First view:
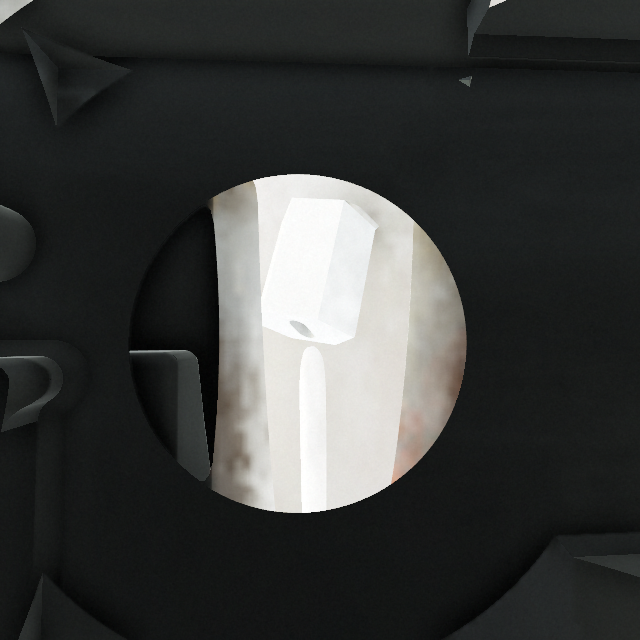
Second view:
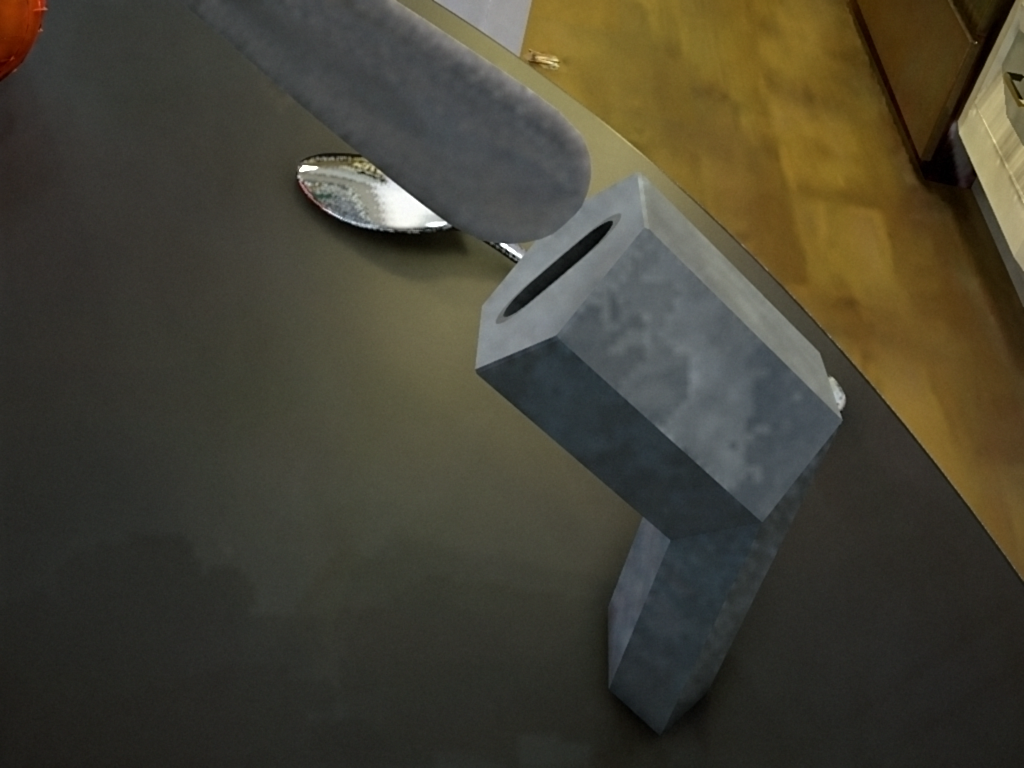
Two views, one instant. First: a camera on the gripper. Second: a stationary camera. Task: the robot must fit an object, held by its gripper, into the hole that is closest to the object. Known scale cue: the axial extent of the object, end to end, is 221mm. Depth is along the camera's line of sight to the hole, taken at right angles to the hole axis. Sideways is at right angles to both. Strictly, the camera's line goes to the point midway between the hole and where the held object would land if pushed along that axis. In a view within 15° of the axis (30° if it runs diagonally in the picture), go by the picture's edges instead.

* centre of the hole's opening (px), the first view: [302, 329]
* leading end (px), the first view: [313, 347]
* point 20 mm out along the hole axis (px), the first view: [289, 385]
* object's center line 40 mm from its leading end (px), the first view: [314, 482]
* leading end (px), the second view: [569, 217]
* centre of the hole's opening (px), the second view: [556, 269]
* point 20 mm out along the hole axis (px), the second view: [457, 177]
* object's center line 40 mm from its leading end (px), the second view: [328, 42]
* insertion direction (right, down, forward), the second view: [0.70, 0.61, 0.36]
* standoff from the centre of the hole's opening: 7.5 mm
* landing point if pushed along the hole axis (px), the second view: [607, 254]
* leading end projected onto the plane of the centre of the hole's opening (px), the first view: [318, 325]
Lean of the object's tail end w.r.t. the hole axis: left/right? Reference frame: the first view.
right
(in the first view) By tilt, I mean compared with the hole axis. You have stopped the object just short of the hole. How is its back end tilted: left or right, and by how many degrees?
Right, 12.9°
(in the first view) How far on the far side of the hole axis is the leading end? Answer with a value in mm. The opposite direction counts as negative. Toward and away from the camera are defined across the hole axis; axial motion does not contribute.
-11.5
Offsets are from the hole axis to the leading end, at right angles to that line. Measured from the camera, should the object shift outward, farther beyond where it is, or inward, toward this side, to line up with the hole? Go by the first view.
Outward
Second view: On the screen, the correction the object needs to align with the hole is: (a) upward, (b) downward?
(b) downward
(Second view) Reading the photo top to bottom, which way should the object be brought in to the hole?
Toward the bottom
